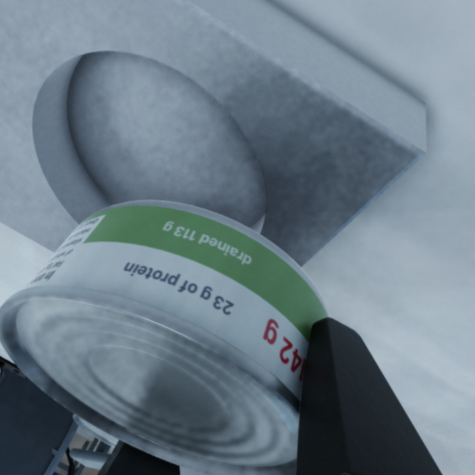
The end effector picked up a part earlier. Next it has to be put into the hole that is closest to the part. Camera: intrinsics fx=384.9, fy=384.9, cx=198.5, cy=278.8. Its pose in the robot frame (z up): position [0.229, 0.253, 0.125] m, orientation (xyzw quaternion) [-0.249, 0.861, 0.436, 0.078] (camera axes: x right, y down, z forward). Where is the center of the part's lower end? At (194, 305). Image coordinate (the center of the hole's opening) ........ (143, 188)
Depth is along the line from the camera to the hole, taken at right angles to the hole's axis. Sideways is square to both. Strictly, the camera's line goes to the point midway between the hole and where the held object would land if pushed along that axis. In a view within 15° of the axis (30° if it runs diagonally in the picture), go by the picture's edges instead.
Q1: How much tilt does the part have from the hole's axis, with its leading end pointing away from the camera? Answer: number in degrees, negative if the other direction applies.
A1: 0
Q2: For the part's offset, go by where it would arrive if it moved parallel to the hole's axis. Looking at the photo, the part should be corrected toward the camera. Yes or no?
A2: Yes
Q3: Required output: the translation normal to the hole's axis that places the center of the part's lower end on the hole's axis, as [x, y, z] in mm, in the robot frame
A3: [33.9, -3.0, 0.0]
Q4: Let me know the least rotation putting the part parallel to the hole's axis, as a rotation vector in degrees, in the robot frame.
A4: [0, 0, 0]
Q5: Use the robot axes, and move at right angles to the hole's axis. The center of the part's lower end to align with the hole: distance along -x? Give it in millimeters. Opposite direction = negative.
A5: -34
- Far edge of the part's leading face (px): (155, 349)
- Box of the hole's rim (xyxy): [32, 50, 265, 275]
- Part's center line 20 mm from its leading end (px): (169, 359)
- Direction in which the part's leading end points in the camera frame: [0.35, -0.71, 0.61]
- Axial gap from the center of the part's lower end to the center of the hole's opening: 30 mm
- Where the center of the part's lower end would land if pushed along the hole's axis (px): (224, 242)
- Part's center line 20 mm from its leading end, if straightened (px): (169, 359)
